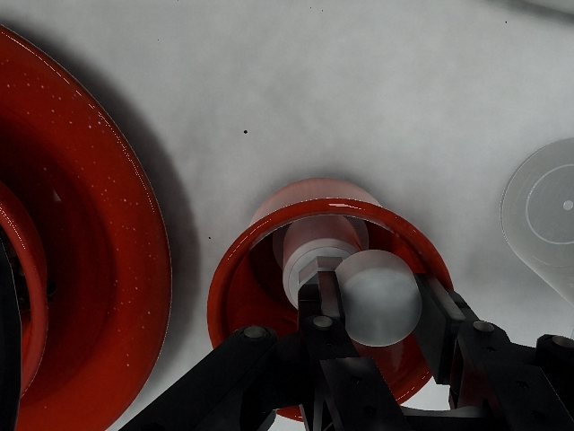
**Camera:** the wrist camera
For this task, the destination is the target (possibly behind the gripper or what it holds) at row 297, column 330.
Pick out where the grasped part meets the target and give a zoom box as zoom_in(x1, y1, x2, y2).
zoom_in(270, 150, 530, 410)
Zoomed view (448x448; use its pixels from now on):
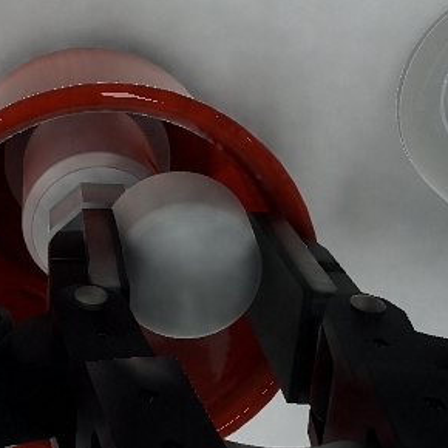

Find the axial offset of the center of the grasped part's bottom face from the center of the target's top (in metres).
0.007

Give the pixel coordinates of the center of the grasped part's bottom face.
x=175, y=241

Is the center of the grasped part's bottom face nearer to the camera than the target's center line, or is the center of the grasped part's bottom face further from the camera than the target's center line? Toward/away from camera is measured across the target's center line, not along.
nearer

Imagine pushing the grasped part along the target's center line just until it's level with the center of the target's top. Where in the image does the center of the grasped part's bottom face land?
x=170, y=228

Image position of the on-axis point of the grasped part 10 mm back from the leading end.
x=184, y=263

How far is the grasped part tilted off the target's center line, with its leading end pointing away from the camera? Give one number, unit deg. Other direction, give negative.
-0.9

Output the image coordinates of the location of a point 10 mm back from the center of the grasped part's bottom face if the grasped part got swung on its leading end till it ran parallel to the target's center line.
x=183, y=262

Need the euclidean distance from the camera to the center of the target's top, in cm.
17.8 cm

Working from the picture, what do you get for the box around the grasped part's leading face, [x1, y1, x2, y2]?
[101, 171, 250, 308]

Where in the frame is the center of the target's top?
x=104, y=253

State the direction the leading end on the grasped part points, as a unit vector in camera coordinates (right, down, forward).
[0.02, -0.28, 0.96]
